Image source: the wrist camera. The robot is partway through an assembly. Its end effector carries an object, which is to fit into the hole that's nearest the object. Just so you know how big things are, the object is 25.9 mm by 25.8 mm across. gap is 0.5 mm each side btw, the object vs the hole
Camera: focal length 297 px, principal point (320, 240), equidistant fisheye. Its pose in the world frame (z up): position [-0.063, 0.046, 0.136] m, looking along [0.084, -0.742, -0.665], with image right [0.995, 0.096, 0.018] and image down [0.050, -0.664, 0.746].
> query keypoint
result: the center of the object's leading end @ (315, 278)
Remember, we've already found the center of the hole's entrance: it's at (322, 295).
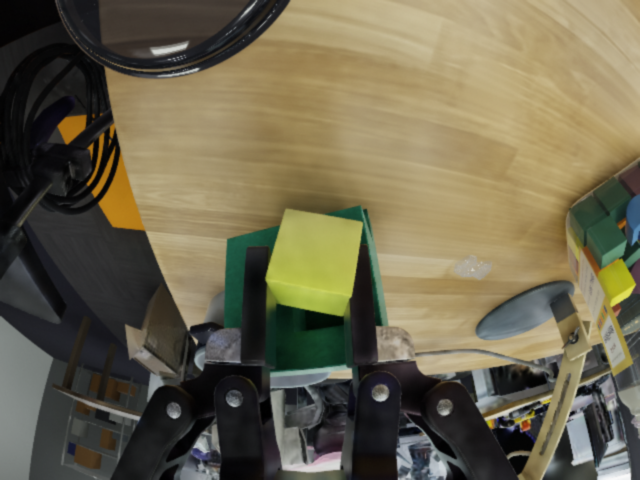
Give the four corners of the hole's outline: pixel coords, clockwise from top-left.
(290, 271), (350, 258), (360, 322), (293, 332)

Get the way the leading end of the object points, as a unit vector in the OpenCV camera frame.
[-0.02, 0.46, 0.89]

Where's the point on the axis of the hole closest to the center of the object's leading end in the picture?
(317, 290)

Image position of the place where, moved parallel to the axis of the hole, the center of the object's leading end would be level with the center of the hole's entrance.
(321, 284)

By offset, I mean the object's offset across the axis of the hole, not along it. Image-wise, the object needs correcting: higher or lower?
Lower

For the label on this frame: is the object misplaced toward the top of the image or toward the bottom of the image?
Top

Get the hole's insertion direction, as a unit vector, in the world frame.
[0.38, -0.89, -0.24]

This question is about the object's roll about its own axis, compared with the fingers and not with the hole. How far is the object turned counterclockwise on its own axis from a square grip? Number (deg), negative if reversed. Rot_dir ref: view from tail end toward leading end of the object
-12

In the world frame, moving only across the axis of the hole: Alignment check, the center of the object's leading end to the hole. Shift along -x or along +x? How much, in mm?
0.6 mm +x

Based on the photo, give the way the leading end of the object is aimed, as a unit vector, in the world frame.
[0.08, -0.97, -0.24]

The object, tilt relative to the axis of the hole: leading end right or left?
left

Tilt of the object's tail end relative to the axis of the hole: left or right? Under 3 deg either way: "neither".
right

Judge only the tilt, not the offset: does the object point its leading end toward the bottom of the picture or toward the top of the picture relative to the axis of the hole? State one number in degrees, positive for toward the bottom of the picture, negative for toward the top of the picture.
1

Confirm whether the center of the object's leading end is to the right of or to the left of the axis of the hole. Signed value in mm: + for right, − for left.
-0.6

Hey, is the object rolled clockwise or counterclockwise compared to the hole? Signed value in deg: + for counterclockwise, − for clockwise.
-17

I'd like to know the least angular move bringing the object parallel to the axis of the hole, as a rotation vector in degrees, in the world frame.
[1, -4, 17]
